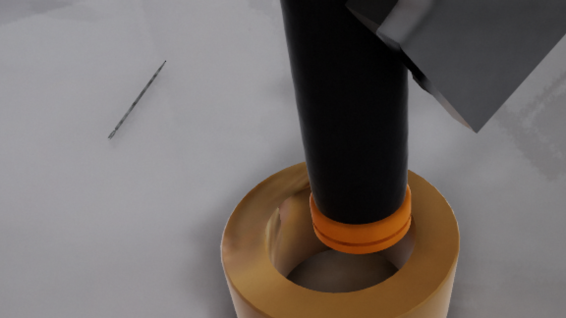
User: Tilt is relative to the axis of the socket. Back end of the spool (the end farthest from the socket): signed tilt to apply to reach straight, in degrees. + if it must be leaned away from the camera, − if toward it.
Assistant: -4°
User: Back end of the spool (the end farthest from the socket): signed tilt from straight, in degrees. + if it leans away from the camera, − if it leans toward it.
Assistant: 4°
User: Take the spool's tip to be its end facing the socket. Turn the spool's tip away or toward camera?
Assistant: away
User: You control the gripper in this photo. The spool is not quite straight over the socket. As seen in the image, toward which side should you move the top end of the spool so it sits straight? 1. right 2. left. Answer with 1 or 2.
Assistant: 1
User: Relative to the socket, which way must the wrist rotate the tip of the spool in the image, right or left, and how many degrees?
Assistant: Left, 4 degrees
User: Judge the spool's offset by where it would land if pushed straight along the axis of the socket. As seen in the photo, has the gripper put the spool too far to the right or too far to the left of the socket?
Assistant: It has put it too far to the right.
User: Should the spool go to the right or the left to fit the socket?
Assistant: It should go to the left.
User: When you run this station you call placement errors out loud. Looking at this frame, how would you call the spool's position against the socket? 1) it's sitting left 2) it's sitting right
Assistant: 2
